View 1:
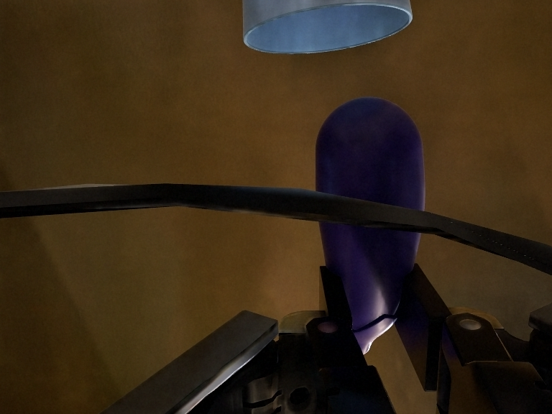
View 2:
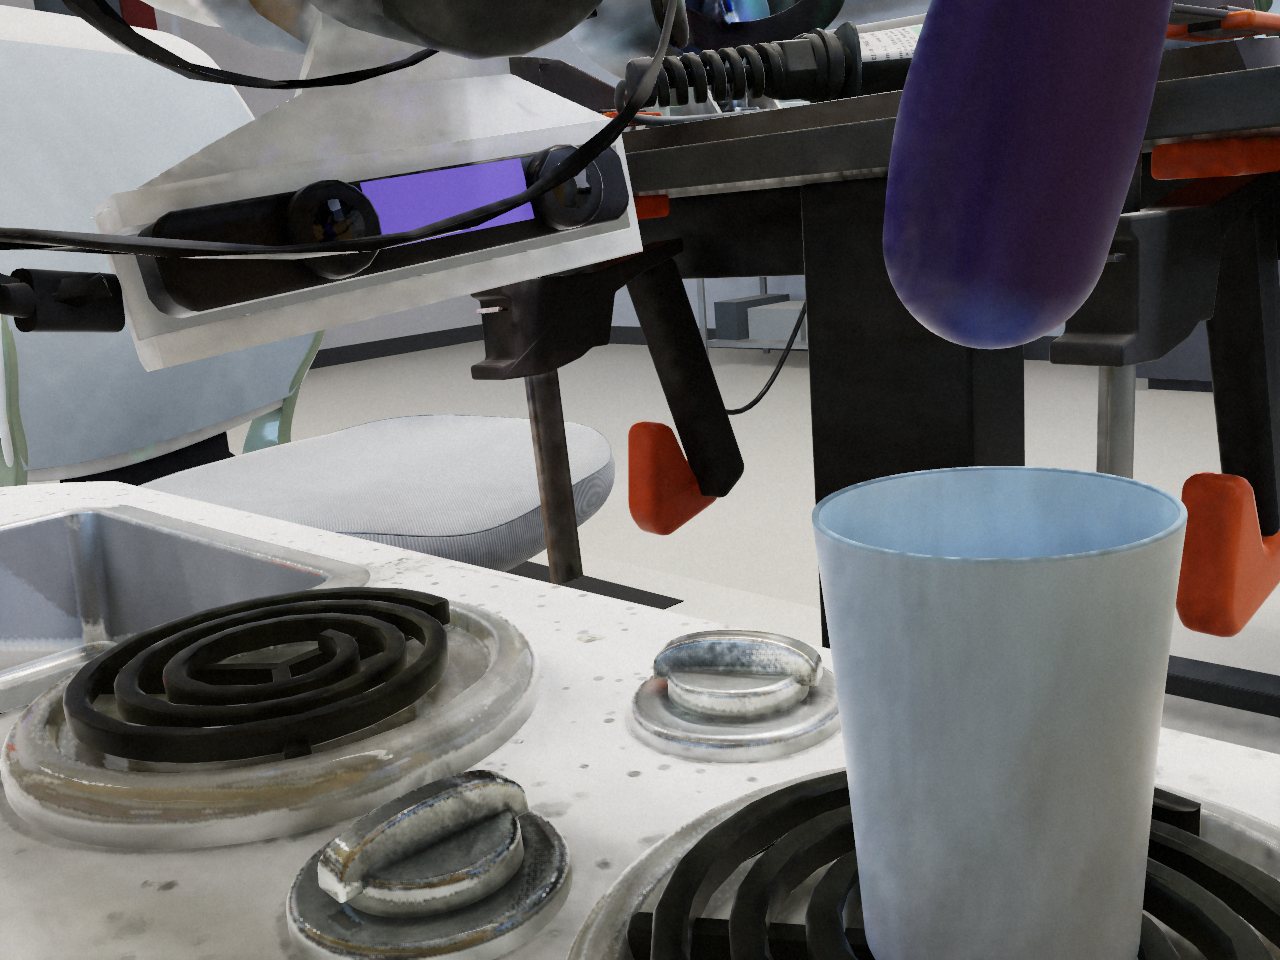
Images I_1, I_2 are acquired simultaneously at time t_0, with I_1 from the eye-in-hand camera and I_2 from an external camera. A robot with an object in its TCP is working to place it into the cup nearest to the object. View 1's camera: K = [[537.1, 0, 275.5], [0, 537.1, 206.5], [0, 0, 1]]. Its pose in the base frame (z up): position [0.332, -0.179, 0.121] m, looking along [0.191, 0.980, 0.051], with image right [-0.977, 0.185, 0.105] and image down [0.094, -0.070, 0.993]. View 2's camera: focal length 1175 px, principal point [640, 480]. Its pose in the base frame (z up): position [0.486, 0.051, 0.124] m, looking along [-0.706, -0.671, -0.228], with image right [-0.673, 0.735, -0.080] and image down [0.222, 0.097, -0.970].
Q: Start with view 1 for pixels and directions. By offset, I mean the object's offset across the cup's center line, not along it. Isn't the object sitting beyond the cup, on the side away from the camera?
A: No
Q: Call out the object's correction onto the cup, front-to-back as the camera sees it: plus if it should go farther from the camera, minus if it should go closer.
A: +7.7 mm
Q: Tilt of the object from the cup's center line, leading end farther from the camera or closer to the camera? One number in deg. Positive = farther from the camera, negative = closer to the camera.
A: -19
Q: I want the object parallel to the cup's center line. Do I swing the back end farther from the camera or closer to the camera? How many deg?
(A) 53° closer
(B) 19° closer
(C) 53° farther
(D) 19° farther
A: B
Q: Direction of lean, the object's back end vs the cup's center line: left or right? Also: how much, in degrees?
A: left, 4°
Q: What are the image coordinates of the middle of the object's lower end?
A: [365, 97]
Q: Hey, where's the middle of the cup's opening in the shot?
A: [326, 32]
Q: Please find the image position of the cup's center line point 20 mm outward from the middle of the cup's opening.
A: [333, 101]
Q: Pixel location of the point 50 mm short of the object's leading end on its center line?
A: [368, 259]
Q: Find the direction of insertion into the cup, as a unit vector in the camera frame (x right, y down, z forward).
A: [-0.11, -0.99, -0.05]
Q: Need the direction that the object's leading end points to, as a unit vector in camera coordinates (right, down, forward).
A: [-0.08, -0.92, -0.37]
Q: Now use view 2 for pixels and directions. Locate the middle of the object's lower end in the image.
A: [971, 341]
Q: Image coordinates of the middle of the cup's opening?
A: [991, 506]
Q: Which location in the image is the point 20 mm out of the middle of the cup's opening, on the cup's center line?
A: [989, 360]
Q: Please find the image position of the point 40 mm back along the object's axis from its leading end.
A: [1048, 45]
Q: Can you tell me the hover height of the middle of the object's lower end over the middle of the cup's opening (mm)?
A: 21.0 mm
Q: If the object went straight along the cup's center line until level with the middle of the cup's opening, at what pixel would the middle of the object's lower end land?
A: [973, 485]
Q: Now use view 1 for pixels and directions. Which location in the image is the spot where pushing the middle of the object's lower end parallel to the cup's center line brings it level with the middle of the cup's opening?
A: [358, 20]
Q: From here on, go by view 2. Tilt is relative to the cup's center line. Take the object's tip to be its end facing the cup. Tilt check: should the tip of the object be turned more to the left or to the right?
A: right
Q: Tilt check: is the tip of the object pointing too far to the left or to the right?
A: left
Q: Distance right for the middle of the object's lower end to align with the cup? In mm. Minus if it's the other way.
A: 2.3
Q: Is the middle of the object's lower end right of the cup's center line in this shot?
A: no
